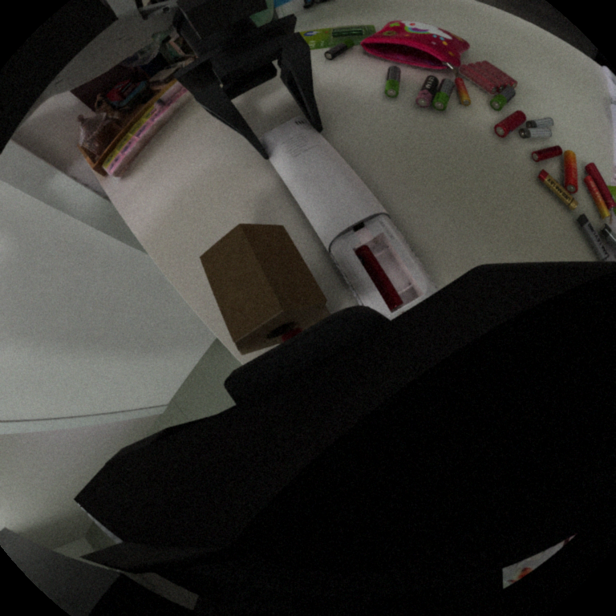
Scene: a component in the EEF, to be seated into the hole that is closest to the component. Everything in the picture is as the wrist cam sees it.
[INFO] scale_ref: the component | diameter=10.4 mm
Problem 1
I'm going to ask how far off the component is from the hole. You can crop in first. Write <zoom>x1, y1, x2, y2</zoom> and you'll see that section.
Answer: <zoom>230, 270, 330, 370</zoom>
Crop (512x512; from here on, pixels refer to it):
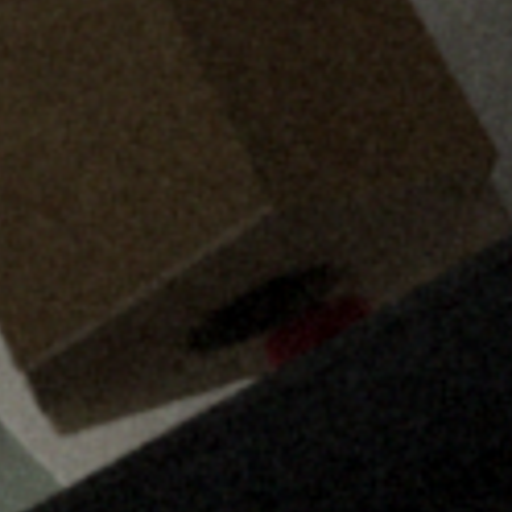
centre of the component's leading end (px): (313,321)
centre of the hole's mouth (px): (264,309)
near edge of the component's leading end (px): (305,304)
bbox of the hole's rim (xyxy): [184, 263, 343, 352]
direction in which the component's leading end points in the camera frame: [-0.46, -0.82, 0.34]
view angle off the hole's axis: 76°
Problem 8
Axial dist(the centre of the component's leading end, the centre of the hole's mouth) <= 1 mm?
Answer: no
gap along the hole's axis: 3.3 mm
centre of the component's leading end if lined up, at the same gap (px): (281,342)
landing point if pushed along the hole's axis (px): (295,288)
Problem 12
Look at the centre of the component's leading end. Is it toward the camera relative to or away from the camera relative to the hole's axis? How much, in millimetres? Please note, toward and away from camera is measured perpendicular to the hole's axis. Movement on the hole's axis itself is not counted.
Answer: 1.8 mm toward
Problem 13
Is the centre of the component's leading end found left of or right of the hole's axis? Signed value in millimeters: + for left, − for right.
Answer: -3.2
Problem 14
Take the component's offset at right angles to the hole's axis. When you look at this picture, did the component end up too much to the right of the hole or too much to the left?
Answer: right
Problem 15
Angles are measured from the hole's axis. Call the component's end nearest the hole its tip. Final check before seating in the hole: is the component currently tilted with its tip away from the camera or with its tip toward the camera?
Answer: It is tilted with its tip 4° away from the camera.
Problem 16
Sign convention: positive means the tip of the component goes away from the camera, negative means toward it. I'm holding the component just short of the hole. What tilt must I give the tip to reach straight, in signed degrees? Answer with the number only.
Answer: -4
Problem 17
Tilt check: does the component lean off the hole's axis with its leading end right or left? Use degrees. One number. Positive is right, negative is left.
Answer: 0
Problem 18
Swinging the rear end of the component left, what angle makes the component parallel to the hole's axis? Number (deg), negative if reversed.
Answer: 0
